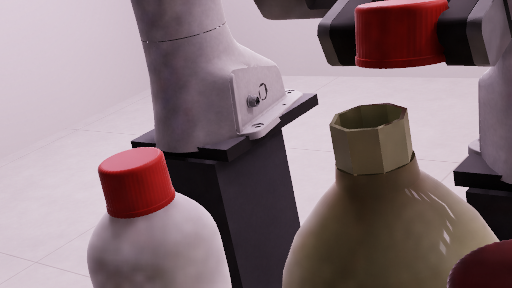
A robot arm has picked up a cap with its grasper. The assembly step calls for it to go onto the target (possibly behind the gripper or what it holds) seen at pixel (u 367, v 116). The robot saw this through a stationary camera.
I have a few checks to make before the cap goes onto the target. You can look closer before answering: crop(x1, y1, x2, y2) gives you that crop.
crop(252, 0, 512, 260)
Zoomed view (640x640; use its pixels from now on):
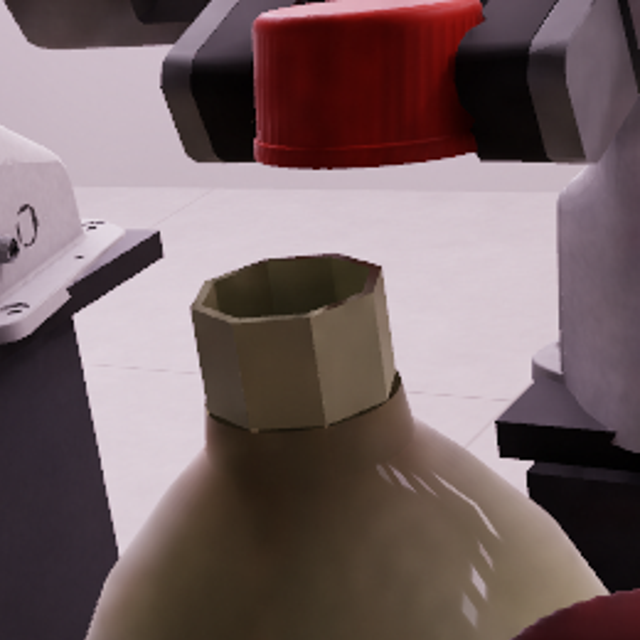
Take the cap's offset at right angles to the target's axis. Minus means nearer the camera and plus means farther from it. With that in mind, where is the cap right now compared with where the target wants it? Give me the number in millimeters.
+10.1 mm
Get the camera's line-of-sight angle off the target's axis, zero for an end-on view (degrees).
71°
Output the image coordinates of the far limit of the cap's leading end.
x=367, y=135
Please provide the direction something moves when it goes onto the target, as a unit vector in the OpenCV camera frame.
[0.19, 0.92, 0.34]
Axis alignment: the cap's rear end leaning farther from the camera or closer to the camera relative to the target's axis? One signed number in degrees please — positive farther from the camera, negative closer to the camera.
+7
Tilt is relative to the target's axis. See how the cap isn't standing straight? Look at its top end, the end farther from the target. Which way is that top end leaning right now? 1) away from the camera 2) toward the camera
1
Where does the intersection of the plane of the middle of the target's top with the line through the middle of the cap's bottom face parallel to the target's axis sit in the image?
x=386, y=246
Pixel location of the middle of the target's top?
x=284, y=286
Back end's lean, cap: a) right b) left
a
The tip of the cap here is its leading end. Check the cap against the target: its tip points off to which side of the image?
Left
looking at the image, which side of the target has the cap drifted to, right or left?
right
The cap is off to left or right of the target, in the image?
Right
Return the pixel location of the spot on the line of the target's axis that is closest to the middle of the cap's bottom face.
x=269, y=188
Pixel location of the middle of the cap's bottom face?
x=373, y=150
